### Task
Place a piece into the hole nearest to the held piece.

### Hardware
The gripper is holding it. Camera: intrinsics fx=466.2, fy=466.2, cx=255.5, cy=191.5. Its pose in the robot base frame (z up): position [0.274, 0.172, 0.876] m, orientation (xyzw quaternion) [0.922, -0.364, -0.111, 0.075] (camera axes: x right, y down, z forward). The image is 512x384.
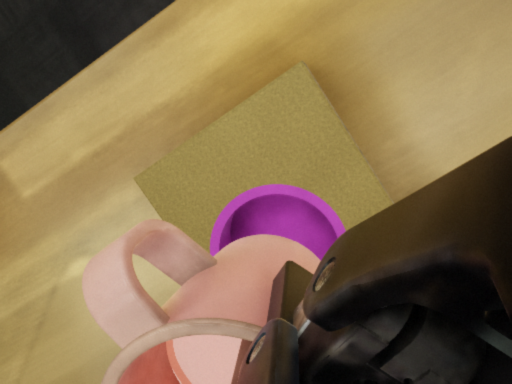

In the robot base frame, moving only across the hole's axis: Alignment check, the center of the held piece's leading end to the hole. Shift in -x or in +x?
-x
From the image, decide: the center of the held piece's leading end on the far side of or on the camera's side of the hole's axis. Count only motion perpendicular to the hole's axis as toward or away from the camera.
camera's side
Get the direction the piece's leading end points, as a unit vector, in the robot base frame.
[0.09, 0.05, -1.00]
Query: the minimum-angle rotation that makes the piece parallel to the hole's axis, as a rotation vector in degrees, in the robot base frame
[-3, 5, 0]
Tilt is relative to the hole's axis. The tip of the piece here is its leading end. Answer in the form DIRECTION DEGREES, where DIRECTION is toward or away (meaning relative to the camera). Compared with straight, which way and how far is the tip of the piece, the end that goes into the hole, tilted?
toward 6
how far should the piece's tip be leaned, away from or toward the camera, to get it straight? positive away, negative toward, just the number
+6°
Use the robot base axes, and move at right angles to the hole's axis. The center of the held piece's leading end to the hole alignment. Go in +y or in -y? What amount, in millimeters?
-y, 2.0 mm
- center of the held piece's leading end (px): (269, 292)
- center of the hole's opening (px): (278, 253)
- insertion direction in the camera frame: [0.15, -0.22, 0.96]
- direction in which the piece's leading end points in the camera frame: [0.18, -0.31, 0.93]
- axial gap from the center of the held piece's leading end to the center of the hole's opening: 55.5 mm
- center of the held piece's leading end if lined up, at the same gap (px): (262, 305)
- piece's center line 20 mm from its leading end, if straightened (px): (261, 319)
